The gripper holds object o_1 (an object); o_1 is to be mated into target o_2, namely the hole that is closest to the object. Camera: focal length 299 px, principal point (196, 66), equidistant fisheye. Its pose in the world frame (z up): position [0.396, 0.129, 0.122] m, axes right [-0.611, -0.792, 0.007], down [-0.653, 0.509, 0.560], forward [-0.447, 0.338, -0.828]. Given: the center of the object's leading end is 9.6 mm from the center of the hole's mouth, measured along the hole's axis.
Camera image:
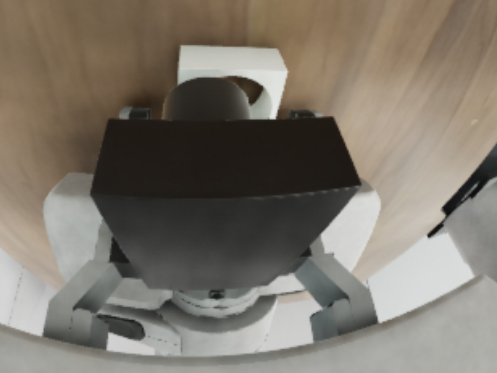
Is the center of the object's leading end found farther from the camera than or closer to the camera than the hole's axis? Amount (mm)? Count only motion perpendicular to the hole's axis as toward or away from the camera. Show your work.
Leading end at (206, 109), hole at (229, 111)
Gap along the axis ≈ 9.6 mm
Pushed straight in, it lands at (205, 94)
Its miss has a component of 18.8 px closer to the camera
Scale that way ≈ 1.64 px/mm
Offset = 18.8 / 1.64 = 11.5 mm
Answer: 11.5 mm closer
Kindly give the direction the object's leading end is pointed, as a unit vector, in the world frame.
[0.04, -0.02, -1.00]
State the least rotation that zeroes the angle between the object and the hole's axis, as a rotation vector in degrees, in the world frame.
[1, 2, 0]
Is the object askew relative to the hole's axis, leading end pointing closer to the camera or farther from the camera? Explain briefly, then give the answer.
If it were straight, the object would be seen about 42° from end-on
It's seen about 45° from end-on
Its tail end leans 45 - 42 = 3° farther from the camera, so its leading end points closer to the camera
Answer: Closer
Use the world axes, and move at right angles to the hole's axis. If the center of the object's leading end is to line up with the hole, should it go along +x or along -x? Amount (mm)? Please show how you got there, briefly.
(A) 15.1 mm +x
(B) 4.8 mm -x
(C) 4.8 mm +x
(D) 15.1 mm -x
Move right ≈ 10.0 mm, along [-0.52, -0.86, 0.00]
Move farther from the camera ≈ 11.5 mm, along [-0.86, 0.52, 0.00]
x: 10.0 × -0.52 + 11.5 × -0.86 = -15.1 mm
Answer: D
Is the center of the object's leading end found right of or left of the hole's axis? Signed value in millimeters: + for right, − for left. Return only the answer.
-10.0
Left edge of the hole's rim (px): (185, 115)
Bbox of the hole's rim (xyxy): [185, 76, 271, 140]
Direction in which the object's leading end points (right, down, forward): [-0.01, -0.60, 0.80]
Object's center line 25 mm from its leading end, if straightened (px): (208, 155)
